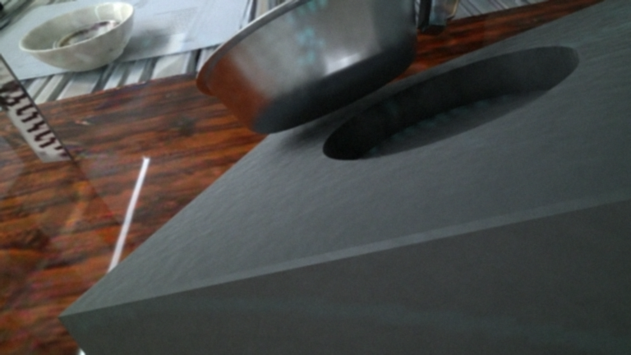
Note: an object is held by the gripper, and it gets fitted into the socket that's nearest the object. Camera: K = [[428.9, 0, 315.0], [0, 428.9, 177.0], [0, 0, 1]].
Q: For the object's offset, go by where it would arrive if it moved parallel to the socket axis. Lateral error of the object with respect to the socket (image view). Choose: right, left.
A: Left
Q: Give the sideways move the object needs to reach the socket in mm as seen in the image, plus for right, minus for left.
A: +27.4 mm
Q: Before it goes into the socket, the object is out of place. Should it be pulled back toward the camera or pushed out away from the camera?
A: Pulled back
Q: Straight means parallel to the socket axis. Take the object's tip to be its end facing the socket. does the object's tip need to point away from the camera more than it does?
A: yes
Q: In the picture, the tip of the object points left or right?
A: right
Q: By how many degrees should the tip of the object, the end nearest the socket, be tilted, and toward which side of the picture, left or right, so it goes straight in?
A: 2° to the left
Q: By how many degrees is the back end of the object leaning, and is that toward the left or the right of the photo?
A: 2°, toward the left.
